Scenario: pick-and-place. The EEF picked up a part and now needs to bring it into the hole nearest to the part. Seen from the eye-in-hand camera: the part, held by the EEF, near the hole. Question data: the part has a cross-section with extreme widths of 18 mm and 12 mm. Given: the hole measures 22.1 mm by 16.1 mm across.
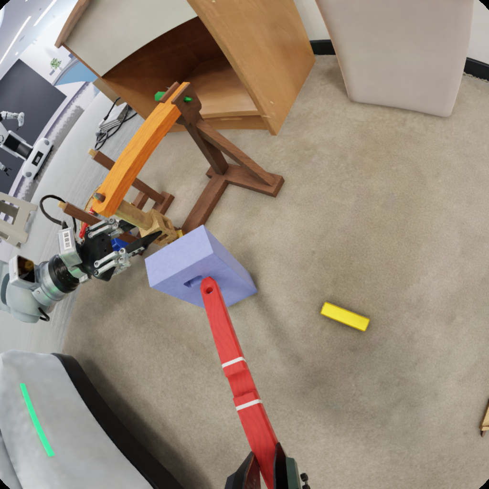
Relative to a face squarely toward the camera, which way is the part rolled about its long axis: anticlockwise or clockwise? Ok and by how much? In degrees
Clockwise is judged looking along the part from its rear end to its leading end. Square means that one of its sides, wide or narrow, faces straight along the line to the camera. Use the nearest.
Hard to tell from this view: somewhere between 7.0 degrees clockwise and 21.0 degrees anticlockwise. I'd look again from closer, or from another side.
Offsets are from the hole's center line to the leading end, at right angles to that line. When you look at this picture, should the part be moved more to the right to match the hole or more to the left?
left
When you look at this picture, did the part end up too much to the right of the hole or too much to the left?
right
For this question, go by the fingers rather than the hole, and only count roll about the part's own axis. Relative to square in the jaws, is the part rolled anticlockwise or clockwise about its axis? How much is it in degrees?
Can't tell exactly from this view: probably between 22.0 degrees clockwise and 5.0 degrees anticlockwise. I'd look again from closer, or from another side.
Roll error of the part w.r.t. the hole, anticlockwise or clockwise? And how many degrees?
Unclear from this view: somewhere between 30.0 degrees clockwise and 2.0 degrees clockwise. I'd look again from closer, or from another side.
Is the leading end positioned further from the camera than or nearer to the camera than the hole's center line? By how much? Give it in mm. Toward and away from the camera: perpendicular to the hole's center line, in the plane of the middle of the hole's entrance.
Unclear from this view: probably between 9.0 mm nearer and 2.0 mm further. I'd look again from closer, or from another side.
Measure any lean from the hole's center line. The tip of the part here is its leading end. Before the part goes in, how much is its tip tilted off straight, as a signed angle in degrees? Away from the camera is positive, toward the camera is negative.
+16.2°
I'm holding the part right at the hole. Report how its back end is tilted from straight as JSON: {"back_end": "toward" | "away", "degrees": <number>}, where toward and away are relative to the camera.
{"back_end": "toward", "degrees": 16.2}
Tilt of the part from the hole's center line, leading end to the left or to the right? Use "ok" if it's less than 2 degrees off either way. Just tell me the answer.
right
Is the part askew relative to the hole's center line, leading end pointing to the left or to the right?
right
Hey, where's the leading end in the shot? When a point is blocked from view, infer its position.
(207, 280)
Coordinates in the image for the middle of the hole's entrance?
(194, 281)
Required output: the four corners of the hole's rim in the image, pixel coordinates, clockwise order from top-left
(182, 284), (200, 274), (207, 279), (190, 287)
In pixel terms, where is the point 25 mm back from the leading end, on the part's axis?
(213, 298)
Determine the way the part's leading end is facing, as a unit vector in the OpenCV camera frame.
[-0.32, -0.61, 0.72]
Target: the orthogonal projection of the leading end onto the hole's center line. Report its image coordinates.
(195, 284)
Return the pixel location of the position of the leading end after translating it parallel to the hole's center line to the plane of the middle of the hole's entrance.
(206, 276)
